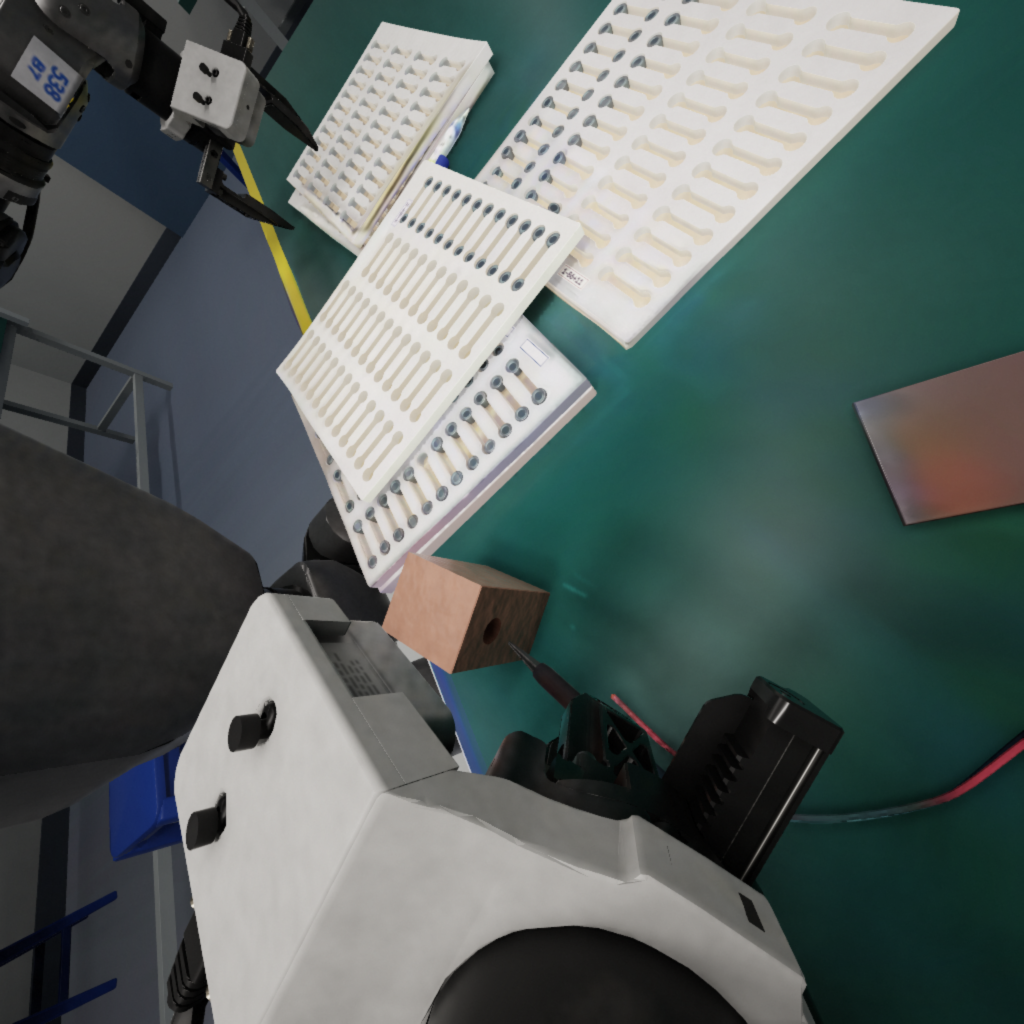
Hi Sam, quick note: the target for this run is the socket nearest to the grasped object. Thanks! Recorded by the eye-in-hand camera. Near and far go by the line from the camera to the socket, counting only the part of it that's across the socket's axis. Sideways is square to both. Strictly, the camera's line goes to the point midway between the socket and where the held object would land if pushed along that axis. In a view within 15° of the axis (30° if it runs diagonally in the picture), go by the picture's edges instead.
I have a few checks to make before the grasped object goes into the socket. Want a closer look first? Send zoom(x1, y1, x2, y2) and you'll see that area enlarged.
zoom(440, 610, 560, 730)
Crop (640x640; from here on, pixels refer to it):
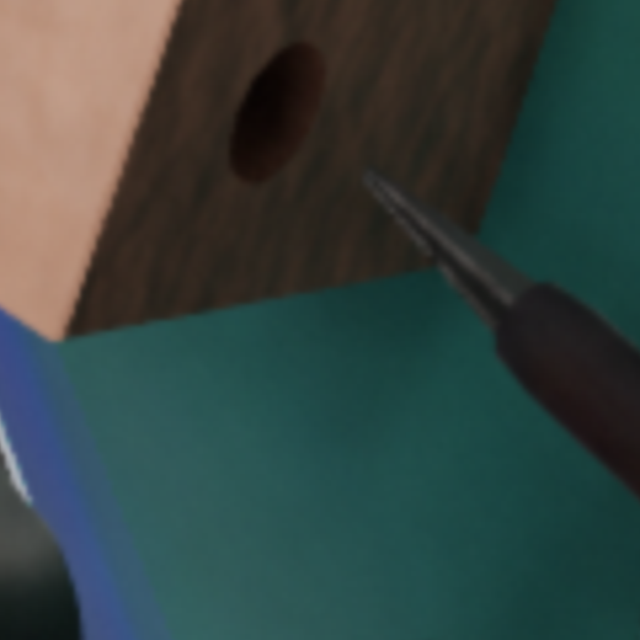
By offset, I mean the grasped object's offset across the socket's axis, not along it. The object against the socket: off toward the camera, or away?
away
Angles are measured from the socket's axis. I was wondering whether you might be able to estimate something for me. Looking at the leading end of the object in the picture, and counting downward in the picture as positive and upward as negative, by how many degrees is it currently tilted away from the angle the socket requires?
-11°
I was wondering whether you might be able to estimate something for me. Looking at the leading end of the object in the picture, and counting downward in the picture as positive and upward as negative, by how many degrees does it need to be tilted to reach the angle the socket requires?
+11°
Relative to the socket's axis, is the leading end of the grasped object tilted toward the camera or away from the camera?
away
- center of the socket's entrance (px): (278, 112)
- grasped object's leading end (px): (367, 171)
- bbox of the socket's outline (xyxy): [229, 41, 325, 184]
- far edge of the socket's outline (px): (309, 129)
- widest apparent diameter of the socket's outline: 156 px
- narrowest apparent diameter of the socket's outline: 73 px
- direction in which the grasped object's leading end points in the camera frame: [-0.61, -0.33, 0.72]
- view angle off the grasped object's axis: 54°
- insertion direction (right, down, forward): [-0.80, -0.26, 0.54]
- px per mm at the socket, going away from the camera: 5.2
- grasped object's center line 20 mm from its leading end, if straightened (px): (548, 269)
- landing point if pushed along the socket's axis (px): (282, 125)
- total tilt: 15°
